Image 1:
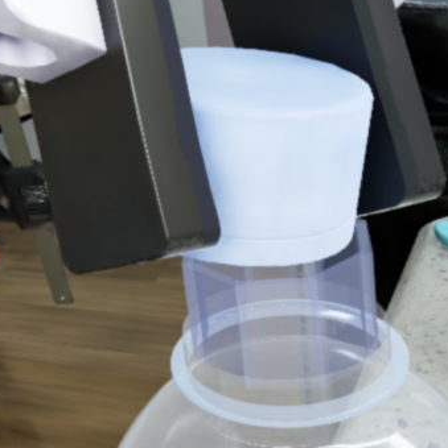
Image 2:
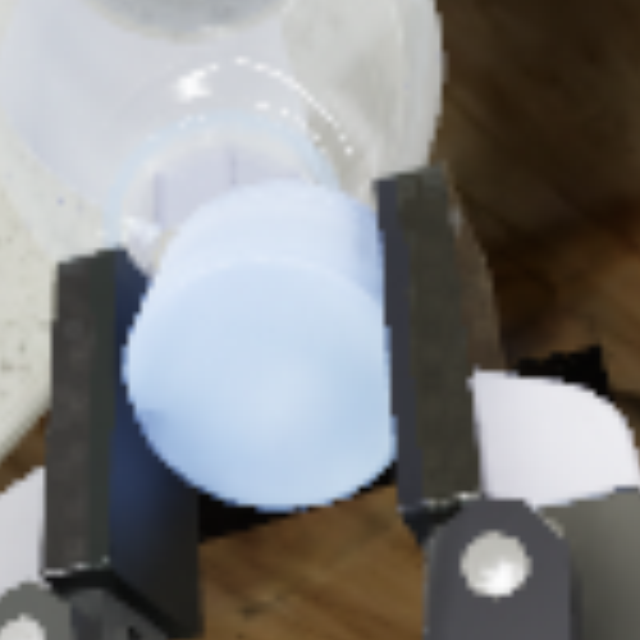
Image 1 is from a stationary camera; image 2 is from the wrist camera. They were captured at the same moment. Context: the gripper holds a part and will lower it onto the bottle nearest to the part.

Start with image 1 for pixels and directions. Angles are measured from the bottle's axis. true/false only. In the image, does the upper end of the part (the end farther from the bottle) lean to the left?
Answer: false
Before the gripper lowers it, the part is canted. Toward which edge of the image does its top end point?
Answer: Right
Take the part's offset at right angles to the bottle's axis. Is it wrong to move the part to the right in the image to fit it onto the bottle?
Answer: No
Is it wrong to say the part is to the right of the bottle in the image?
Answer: Yes
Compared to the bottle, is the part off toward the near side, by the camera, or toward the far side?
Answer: Toward the near side, 3.0 mm.
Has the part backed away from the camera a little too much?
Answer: No
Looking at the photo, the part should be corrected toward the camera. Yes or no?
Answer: No
